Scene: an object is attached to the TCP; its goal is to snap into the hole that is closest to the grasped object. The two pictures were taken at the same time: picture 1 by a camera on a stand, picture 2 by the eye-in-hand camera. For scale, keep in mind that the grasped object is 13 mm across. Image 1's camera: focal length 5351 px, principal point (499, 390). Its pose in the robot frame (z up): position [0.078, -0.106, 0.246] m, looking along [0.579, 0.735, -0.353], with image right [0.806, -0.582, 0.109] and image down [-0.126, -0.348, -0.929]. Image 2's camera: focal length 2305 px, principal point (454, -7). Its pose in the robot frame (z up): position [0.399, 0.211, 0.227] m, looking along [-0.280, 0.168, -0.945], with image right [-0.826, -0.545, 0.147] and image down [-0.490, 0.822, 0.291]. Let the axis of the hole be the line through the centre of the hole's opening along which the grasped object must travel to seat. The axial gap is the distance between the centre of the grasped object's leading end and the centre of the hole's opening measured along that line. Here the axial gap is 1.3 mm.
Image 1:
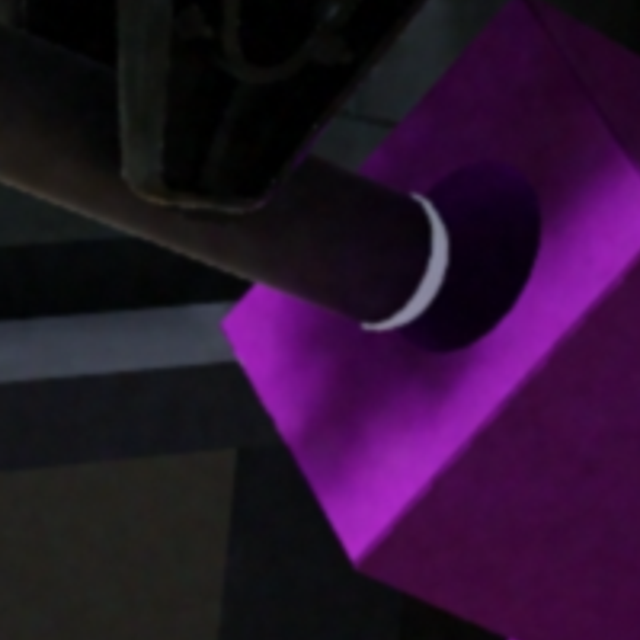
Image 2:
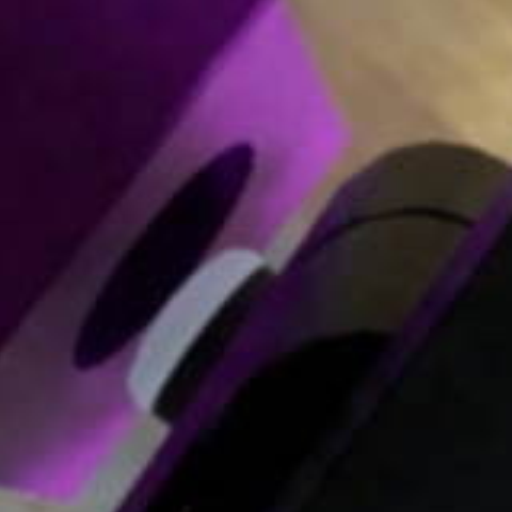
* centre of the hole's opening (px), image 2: (166, 256)
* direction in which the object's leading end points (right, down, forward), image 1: [0.70, 0.28, 0.66]
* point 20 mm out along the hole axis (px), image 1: (315, 180)
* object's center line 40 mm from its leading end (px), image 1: (86, 136)
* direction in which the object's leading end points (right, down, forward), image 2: [-0.80, -0.59, 0.13]
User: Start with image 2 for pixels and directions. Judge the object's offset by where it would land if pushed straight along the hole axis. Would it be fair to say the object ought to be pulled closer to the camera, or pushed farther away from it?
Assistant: pulled
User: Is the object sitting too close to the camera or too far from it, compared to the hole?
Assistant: Too far
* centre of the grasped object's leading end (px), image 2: (169, 307)
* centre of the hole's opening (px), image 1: (463, 256)
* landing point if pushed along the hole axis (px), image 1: (421, 274)
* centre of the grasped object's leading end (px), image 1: (411, 269)
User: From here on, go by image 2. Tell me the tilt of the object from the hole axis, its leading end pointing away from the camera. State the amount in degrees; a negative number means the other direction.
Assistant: -3.9
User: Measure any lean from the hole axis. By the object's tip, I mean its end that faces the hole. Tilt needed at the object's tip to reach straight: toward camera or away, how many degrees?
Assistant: Away, 3.9°
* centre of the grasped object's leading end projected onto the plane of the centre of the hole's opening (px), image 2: (154, 296)
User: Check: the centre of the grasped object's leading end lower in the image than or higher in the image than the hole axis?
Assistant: lower
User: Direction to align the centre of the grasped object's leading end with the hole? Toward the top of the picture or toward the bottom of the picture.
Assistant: up
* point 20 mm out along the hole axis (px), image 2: (402, 437)
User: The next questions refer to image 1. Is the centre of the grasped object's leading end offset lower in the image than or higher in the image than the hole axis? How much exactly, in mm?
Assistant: lower, 3.3 mm
